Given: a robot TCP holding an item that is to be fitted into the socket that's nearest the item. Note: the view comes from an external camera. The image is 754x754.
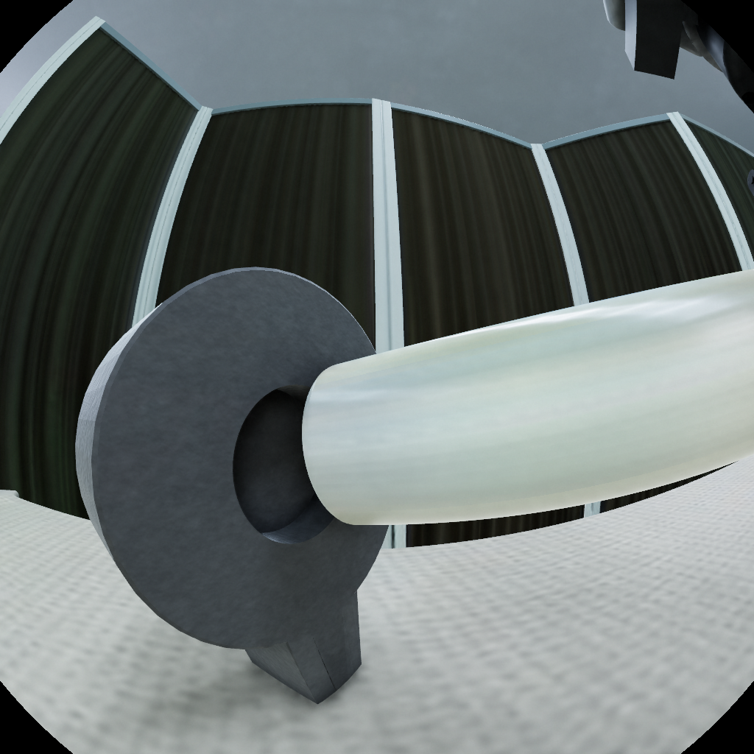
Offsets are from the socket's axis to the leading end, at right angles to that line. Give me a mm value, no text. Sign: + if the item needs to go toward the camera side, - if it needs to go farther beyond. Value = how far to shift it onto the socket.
6

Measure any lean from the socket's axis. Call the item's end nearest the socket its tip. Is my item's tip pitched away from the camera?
No.

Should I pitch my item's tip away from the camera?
Yes.
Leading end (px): (348, 444)
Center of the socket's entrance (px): (301, 465)
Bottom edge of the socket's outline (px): (297, 543)
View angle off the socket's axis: 44 deg
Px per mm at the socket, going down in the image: 4.1
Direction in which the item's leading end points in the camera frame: [-0.89, 0.20, 0.41]
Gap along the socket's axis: 9 mm
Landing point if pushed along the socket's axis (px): (320, 443)
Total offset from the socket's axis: 9 mm
